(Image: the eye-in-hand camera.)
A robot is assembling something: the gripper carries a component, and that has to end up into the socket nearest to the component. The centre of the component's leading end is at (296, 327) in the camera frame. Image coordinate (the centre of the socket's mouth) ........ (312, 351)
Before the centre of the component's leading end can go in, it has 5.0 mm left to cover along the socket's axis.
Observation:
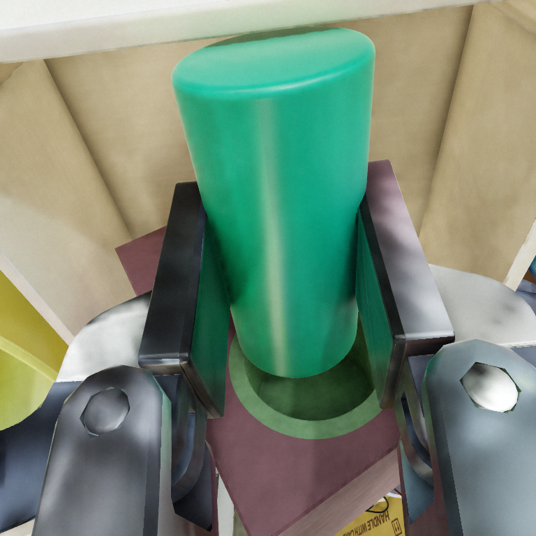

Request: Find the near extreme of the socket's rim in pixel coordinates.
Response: (318, 421)

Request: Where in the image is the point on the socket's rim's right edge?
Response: (382, 347)

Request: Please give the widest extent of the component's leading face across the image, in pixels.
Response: 118

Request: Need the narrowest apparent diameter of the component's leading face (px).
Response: 94

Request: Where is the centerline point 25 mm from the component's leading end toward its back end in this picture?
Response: (286, 249)

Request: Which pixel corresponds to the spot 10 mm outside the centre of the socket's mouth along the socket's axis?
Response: (311, 328)

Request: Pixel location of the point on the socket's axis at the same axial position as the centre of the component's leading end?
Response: (311, 340)

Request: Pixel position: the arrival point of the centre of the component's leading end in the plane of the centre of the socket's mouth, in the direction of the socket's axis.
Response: (297, 338)

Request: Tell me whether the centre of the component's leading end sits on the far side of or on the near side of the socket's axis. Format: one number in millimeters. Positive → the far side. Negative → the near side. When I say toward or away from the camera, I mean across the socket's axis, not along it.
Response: 4.0

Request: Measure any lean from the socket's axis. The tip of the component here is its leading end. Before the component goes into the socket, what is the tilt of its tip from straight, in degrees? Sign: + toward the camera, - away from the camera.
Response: +4°

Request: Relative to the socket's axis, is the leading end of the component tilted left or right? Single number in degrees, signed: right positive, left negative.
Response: 1

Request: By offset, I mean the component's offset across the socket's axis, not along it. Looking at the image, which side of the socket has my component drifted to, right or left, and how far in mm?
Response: Left, 3.4 mm

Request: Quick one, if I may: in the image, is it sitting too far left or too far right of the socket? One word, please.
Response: left
